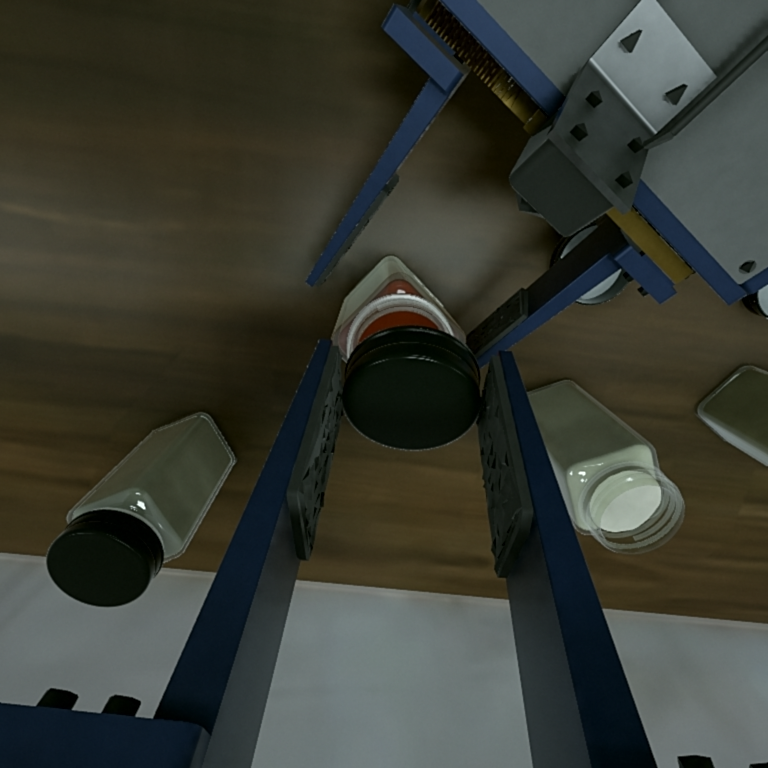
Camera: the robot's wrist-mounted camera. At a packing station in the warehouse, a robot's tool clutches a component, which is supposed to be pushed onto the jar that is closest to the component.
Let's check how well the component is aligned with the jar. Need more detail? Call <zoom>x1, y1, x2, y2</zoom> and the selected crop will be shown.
<zoom>280, 250, 510, 480</zoom>
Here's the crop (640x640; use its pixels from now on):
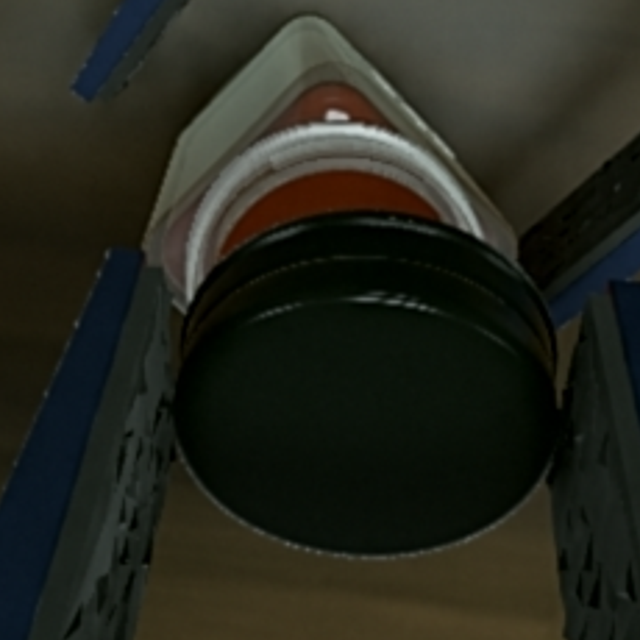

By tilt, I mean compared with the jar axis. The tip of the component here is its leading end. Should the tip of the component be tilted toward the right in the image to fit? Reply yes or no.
no

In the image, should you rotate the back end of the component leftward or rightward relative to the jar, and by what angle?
Rightward, 11°

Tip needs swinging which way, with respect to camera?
Away from the camera.

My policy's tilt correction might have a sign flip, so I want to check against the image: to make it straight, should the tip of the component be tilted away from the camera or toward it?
The tip should be tilted away from the camera.

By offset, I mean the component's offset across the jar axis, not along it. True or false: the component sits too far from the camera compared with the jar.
True
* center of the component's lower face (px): (366, 359)
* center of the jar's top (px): (340, 299)
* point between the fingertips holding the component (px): (366, 373)
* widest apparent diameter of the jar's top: 298 px
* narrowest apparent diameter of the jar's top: 280 px
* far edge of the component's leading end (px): (407, 481)
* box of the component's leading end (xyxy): [181, 206, 557, 483]
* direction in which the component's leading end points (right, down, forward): [0.08, -0.68, 0.72]
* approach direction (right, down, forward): [-0.03, -0.35, 0.93]
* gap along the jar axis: 14.3 mm
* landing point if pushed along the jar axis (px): (356, 319)
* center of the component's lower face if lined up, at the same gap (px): (349, 338)
